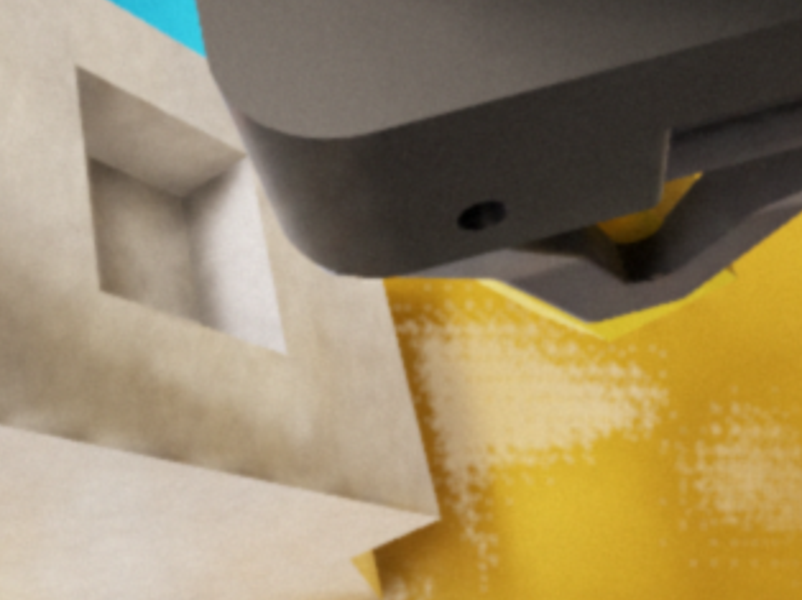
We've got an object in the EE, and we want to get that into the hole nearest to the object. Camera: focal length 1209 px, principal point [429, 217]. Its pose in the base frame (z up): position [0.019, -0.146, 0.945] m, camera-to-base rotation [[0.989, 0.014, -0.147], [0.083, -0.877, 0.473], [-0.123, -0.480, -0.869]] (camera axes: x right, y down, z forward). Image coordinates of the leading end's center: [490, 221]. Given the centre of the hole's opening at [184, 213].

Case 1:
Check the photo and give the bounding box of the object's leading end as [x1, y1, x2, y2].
[410, 102, 567, 335]
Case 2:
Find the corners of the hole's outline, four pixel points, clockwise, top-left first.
[74, 63], [248, 155], [287, 355], [99, 290]
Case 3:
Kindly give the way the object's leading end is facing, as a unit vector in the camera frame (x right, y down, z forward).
[-0.80, 0.46, 0.39]
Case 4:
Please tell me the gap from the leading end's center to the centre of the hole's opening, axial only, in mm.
34.2 mm
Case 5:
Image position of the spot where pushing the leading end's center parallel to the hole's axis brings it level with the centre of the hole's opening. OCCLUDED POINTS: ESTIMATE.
[297, 326]
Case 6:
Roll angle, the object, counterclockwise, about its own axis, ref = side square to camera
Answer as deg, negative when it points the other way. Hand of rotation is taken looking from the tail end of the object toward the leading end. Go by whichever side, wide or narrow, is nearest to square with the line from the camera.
-32
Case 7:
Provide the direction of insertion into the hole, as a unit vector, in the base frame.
[-0.85, -0.28, -0.46]
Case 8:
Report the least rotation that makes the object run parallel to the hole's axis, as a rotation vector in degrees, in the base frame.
[0, 0, 0]
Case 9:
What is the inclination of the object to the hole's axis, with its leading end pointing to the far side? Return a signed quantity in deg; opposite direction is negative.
0
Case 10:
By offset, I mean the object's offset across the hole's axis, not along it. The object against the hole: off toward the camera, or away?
away
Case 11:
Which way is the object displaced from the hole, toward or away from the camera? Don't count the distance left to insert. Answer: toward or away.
away
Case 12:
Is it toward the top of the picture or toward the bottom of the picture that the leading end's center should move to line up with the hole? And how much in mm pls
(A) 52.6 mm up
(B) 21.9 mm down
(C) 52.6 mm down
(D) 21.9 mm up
D
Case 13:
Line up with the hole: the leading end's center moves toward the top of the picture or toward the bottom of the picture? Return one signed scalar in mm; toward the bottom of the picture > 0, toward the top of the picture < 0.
-21.9
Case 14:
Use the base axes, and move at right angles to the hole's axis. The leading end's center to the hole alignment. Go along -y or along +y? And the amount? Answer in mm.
+y, 8.2 mm
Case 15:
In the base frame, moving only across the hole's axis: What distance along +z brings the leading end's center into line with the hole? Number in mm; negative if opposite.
19.0
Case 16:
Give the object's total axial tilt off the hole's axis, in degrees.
0°
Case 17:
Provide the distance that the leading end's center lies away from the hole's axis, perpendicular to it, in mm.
24.4 mm
